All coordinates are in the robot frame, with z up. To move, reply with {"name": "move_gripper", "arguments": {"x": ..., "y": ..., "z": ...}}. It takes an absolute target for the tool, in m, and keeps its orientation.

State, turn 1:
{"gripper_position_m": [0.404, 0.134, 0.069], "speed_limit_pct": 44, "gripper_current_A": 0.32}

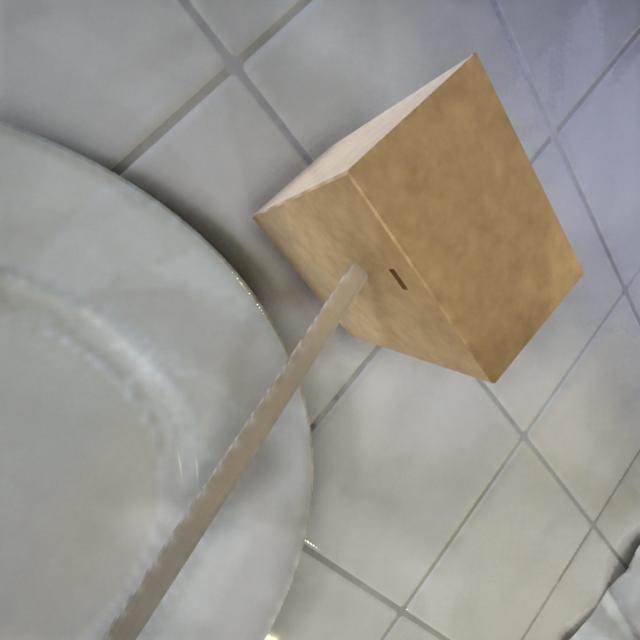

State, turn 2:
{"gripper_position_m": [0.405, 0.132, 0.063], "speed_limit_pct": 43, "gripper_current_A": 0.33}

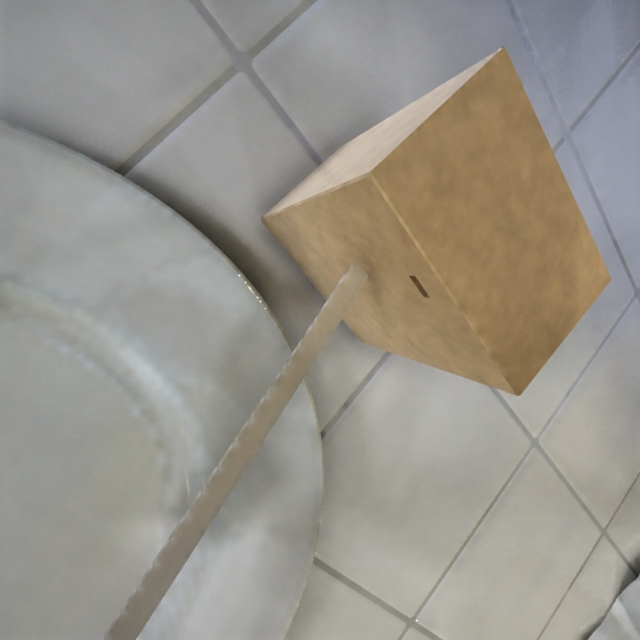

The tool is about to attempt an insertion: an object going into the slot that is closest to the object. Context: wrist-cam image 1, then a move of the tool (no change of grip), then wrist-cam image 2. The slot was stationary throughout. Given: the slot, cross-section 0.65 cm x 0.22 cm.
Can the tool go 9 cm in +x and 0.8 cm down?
{"name": "move_gripper", "arguments": {"x": 0.495, "y": 0.132, "z": 0.055}}
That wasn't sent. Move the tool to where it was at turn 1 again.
{"name": "move_gripper", "arguments": {"x": 0.404, "y": 0.134, "z": 0.069}}
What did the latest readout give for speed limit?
43%
